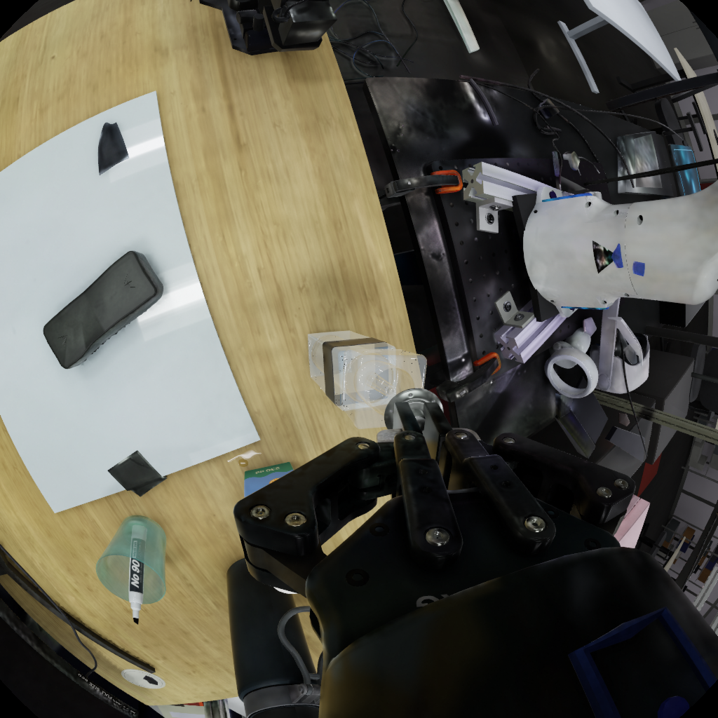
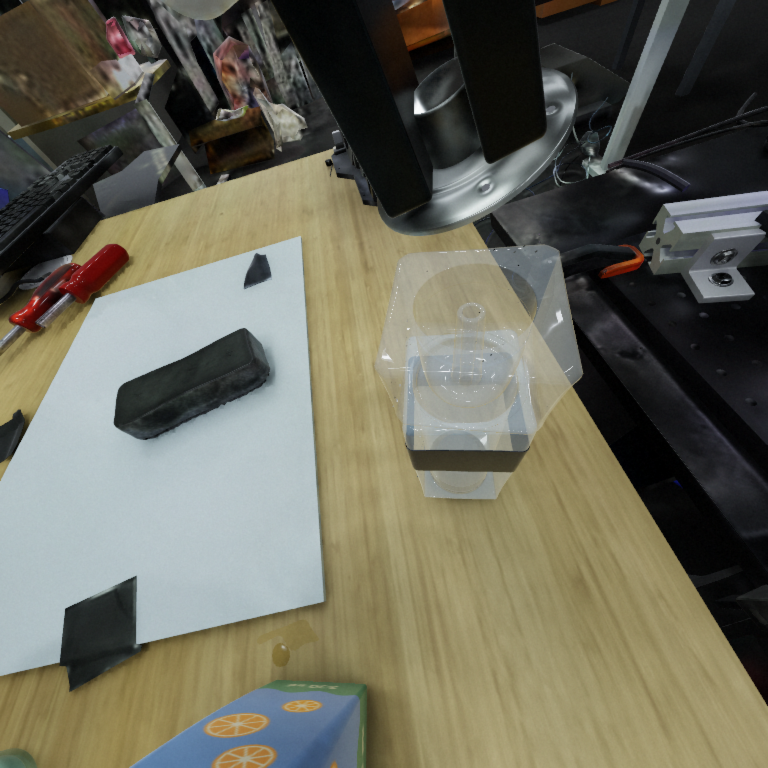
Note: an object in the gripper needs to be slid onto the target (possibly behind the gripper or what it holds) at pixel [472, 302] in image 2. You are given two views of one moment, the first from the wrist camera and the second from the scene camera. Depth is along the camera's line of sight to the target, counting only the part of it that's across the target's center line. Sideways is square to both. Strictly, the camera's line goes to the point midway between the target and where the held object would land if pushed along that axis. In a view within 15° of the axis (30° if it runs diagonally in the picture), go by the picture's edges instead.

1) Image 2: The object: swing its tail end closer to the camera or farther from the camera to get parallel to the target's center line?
Farther

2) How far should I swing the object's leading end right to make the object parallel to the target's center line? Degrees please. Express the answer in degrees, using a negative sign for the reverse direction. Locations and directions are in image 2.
-18.4

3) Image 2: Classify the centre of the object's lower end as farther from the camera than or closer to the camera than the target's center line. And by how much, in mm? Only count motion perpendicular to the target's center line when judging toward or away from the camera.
Closer, 2.7 mm

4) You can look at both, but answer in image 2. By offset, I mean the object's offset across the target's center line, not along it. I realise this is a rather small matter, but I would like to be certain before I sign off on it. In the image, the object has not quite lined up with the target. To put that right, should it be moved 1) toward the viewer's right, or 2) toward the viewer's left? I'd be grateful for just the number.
1

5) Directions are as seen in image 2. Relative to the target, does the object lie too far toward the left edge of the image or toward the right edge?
It lies too far toward the left edge.
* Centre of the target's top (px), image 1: (392, 392)
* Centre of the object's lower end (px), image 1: (414, 415)
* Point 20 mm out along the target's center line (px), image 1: (407, 402)
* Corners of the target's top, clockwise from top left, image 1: (359, 355), (428, 355), (420, 424), (355, 430)
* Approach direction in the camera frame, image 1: [-0.33, -0.18, 0.93]
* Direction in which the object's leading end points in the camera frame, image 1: [0.00, -0.32, 0.95]
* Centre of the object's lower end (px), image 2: (461, 156)
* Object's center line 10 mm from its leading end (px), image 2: (439, 85)
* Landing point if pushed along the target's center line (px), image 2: (457, 309)
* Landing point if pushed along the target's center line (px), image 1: (387, 397)

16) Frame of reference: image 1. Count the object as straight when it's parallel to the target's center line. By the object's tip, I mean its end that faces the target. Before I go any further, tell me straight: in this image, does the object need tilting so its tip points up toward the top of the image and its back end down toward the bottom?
No

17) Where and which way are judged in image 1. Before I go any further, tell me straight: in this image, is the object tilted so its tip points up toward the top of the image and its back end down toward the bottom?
Yes
